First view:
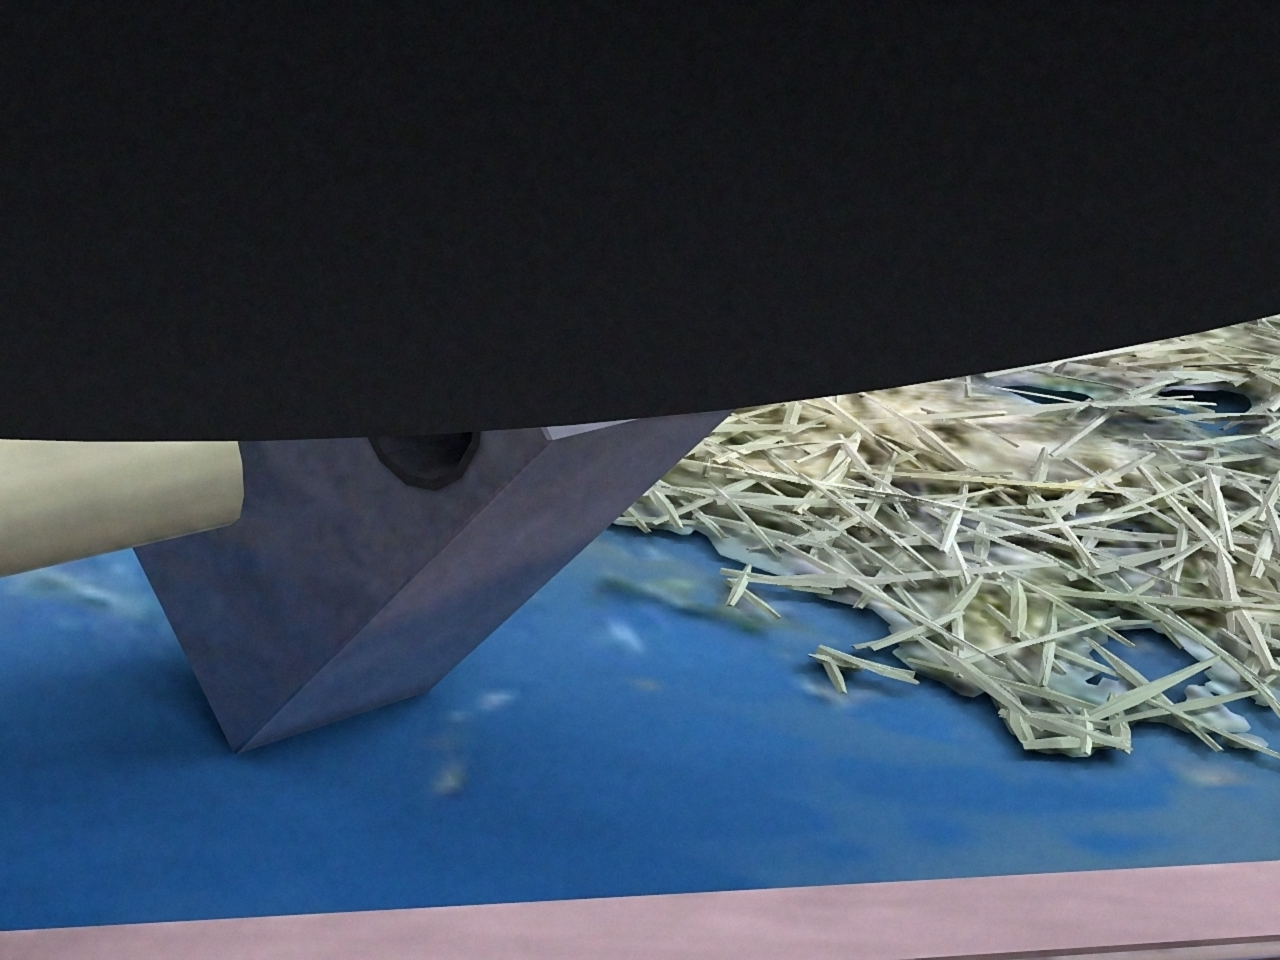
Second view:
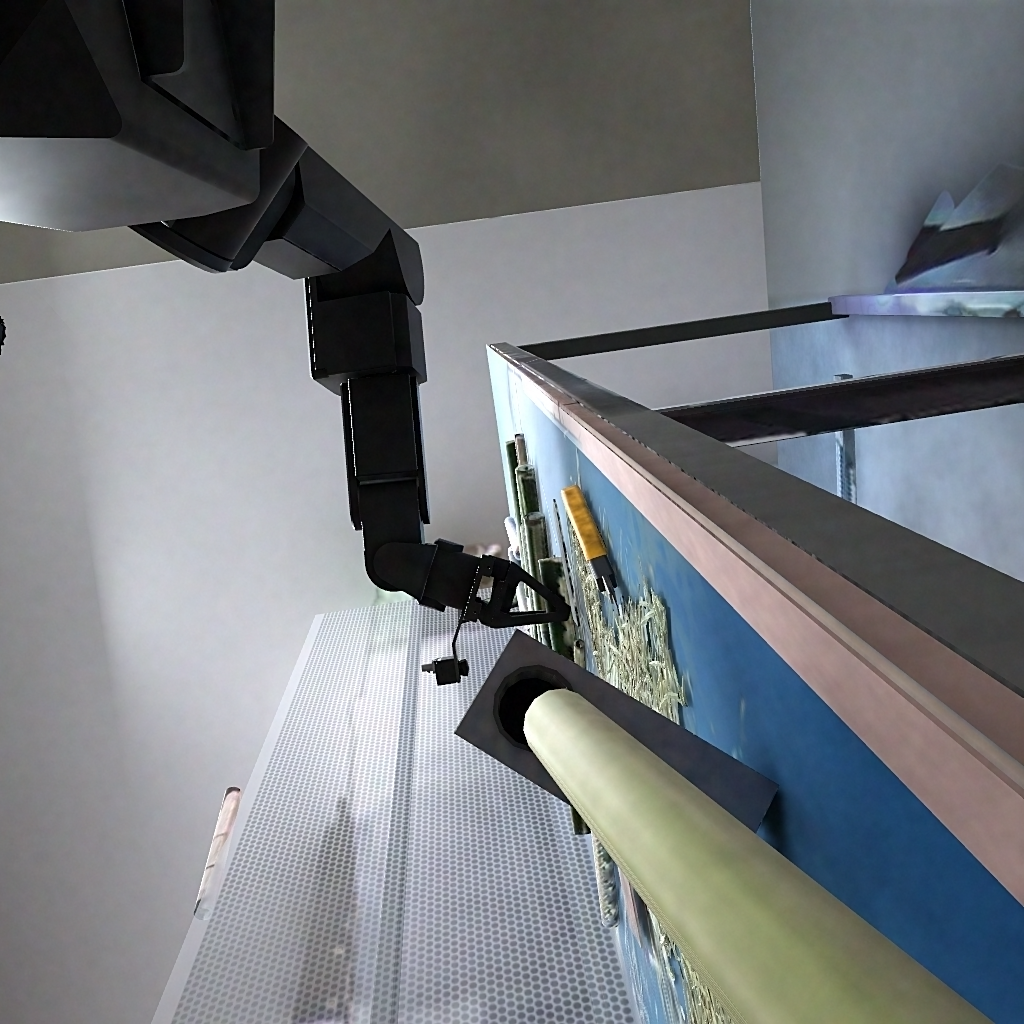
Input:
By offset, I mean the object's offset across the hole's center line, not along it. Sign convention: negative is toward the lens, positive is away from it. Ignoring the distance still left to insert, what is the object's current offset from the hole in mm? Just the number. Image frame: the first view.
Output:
8.5
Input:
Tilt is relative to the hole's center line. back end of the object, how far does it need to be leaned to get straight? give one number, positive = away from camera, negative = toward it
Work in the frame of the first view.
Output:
-17°
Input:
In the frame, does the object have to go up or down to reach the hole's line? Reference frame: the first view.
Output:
It has to go up in the frame.
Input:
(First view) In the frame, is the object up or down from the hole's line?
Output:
It's down from the line in the frame.
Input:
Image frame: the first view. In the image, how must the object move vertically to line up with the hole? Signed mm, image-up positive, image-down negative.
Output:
+1.5 mm
